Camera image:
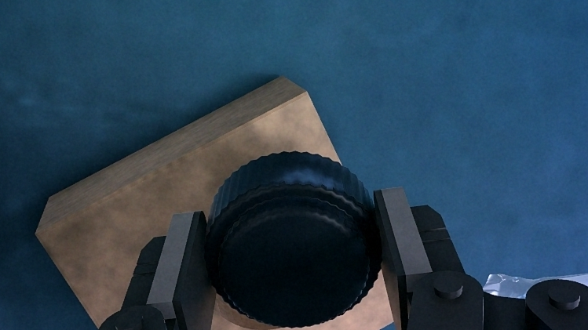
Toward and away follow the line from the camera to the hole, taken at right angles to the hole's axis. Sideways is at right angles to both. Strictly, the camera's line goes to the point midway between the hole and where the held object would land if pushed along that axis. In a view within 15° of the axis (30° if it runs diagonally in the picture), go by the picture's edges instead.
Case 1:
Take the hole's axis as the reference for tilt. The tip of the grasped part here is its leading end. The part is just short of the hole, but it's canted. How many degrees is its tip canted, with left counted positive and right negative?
-16°
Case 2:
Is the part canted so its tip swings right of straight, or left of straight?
Right
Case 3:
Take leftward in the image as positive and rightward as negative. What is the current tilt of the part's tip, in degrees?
-16°
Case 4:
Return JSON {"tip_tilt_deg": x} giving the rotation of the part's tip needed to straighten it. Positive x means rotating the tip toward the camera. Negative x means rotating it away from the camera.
{"tip_tilt_deg": -7}
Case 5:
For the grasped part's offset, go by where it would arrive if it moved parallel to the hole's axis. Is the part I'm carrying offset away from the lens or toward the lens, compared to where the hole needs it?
It's offset toward the lens.
